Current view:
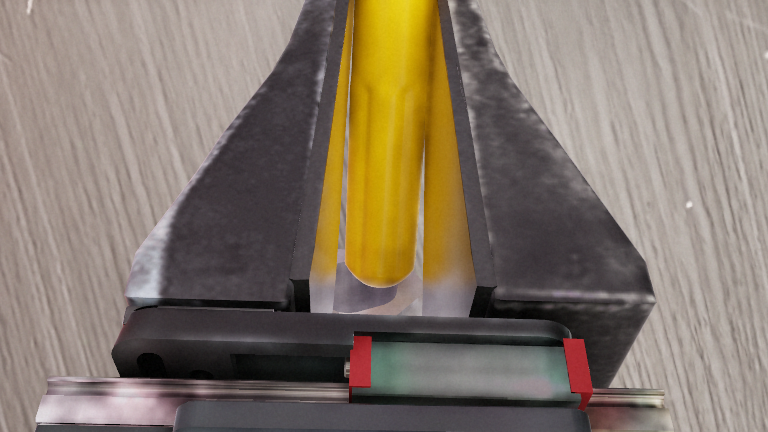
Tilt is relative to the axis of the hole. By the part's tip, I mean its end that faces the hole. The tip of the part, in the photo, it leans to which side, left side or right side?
left

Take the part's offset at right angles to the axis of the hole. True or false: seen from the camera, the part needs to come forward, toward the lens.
False

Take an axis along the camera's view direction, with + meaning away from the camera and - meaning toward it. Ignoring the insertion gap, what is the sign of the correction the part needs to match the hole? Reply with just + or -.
+

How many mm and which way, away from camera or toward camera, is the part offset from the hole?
3.5 mm toward the camera.

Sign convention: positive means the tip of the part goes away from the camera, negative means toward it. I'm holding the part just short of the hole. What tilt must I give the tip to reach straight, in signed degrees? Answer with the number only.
4

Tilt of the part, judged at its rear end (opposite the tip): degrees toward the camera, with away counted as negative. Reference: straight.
-4°

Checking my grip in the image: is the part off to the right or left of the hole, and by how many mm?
Right, 6.0 mm
